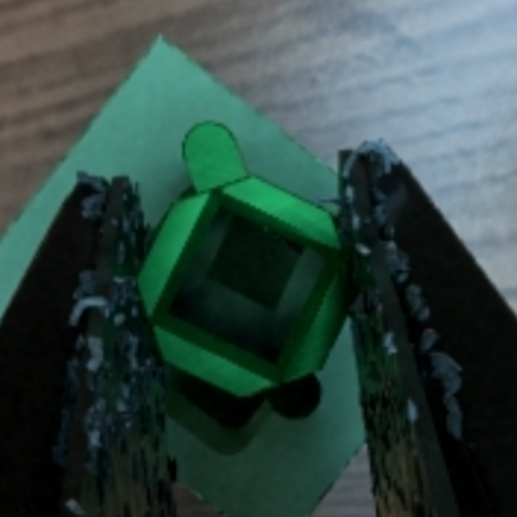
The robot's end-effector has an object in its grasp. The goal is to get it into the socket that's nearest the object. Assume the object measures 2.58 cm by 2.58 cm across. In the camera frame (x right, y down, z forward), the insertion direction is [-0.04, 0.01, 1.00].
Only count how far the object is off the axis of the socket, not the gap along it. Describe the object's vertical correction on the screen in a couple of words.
Move it down

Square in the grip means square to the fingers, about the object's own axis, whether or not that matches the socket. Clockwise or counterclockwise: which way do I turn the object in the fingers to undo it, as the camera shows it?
counterclockwise

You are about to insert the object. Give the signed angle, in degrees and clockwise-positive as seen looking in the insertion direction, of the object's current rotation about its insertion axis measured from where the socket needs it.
-12°

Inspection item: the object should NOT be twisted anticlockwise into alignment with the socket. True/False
True

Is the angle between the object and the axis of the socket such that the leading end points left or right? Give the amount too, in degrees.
right, 1°
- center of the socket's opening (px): (214, 319)
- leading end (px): (256, 259)
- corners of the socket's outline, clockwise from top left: (195, 174), (359, 300), (232, 465), (67, 339)
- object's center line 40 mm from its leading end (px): (248, 281)
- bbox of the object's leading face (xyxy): [130, 133, 381, 384]
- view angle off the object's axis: 3°
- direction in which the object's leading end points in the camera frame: [-0.03, -0.01, 1.00]
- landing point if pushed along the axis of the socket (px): (256, 258)
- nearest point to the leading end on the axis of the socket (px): (213, 321)
